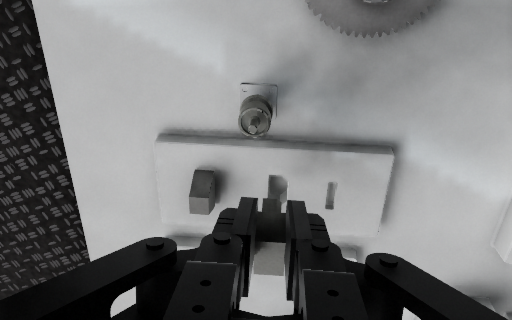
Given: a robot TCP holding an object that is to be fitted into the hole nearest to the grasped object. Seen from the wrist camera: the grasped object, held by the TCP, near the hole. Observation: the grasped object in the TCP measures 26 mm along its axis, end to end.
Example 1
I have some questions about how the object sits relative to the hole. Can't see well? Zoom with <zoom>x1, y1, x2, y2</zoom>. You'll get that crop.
<zoom>170, 130, 350, 310</zoom>
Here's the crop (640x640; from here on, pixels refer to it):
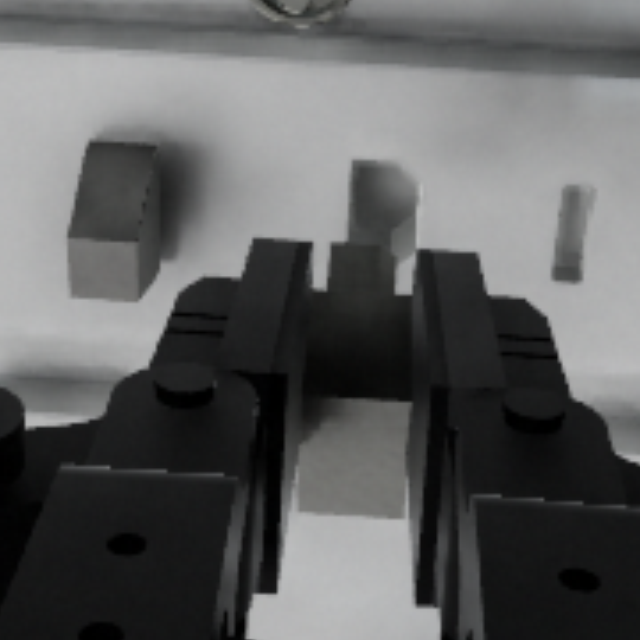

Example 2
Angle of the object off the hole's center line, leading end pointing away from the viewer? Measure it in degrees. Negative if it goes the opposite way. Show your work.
Leading end at (361, 291)
20 mm back along its center line: (354, 418)
If it were straight, that would be at (355, 395)
The difference has a component of 25.1 px away from the viewer
At about 6.85 px/mm, that's 25.1 / 6.85 = 3.7 mm
Its tail end leans asin(3.7 / 20) = 11° that way, so its leading end points toward the viewer
Answer: -11

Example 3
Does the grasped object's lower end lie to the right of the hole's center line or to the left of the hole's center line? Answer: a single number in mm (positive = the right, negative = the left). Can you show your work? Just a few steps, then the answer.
Leading end at (361, 291), hole at (383, 217)
Gap along the axis ≈ 25.4 mm
Pushed straight in, it lands at (368, 185)
Its miss has a component of 16.9 px to the left
Scale that way ≈ 7.05 px/mm
Offset = 16.9 / 7.05 = 2.4 mm
Answer: -2.4

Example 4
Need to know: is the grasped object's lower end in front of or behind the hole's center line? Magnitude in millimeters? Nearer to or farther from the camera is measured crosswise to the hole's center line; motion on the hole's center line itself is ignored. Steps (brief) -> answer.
Leading end at (361, 291), hole at (383, 217)
Gap along the axis ≈ 25.4 mm
Pushed straight in, it lands at (368, 185)
Its miss has a component of 31.4 px toward the viewer
Scale that way ≈ 5.98 px/mm
Offset = 31.4 / 5.98 = 5.3 mm
Answer: 5.3 mm in front

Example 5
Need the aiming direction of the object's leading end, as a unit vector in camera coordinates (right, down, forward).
[0.07, -0.63, 0.78]

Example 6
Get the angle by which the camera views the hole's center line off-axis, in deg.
33

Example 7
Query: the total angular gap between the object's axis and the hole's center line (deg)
11
